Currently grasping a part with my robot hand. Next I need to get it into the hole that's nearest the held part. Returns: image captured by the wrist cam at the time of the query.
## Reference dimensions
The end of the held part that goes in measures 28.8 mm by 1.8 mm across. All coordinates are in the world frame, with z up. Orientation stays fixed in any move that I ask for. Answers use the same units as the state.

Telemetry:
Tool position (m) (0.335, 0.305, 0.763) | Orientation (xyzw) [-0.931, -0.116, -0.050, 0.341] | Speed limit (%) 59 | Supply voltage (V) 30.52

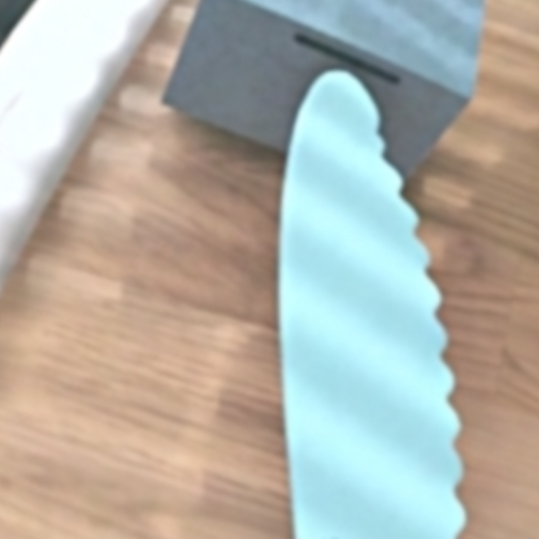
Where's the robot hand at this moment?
(0.335, 0.305, 0.763)
